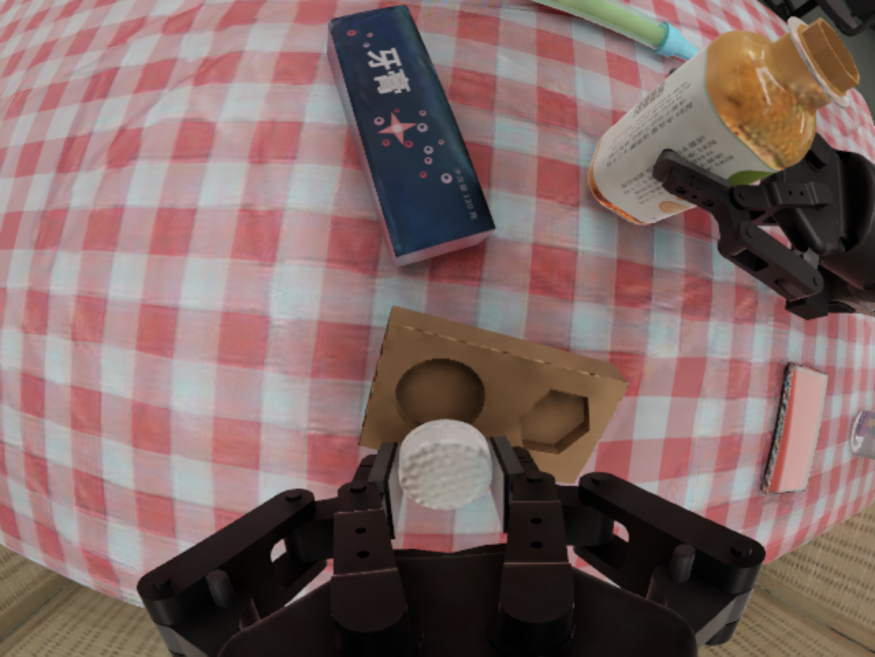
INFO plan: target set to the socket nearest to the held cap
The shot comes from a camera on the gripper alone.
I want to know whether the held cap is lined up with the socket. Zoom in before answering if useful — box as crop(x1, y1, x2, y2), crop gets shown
crop(280, 300, 510, 530)
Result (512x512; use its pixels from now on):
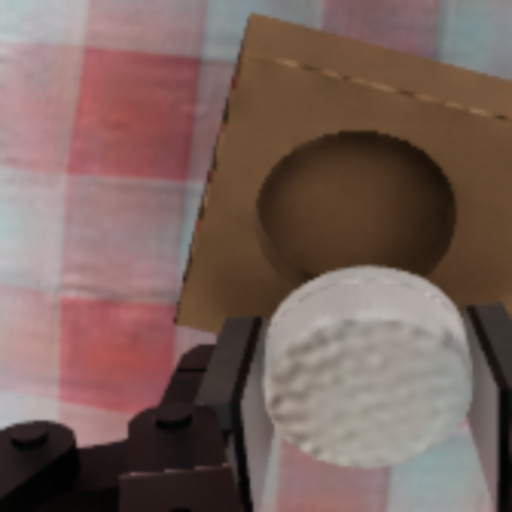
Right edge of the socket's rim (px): (456,212)
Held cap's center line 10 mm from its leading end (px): (368,385)
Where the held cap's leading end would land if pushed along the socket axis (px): (360,281)
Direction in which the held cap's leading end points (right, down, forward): [-0.02, -0.34, 0.94]
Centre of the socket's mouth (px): (355,222)
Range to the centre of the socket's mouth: 17.1 cm
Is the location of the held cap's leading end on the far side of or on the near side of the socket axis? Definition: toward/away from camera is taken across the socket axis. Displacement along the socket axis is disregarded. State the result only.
Far side
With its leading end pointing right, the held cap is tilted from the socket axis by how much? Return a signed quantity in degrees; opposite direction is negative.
1
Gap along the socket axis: 21 mm
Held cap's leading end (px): (366,349)
